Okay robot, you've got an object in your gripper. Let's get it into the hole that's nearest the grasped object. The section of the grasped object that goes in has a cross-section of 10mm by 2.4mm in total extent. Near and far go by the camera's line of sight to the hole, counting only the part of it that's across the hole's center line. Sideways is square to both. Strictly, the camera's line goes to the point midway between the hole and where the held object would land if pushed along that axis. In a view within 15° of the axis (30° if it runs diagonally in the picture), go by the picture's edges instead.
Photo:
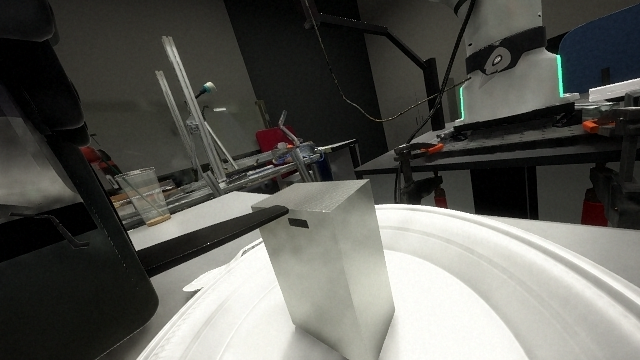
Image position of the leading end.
(284, 208)
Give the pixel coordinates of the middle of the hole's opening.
(297, 222)
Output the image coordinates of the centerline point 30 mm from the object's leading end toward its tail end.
(206, 239)
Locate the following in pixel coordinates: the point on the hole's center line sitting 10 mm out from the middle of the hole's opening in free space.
(280, 235)
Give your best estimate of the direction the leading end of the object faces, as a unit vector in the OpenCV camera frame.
[0.62, -0.19, 0.76]
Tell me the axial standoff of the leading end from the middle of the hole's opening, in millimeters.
2.4 mm
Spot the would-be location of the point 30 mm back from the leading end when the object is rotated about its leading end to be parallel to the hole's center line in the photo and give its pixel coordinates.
(210, 252)
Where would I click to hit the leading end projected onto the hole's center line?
(293, 225)
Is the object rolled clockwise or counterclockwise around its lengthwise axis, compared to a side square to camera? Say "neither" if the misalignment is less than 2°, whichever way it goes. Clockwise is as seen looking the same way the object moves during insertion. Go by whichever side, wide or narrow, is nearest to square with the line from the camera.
clockwise
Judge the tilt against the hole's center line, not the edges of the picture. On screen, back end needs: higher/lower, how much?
Lower, 8°
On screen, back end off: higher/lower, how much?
Higher, 8°
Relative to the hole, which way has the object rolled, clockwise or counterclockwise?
clockwise
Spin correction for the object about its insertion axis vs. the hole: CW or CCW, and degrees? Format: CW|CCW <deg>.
CCW 10
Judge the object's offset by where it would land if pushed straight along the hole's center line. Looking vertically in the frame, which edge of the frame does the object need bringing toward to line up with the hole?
The bottom edge
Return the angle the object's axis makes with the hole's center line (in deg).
8°
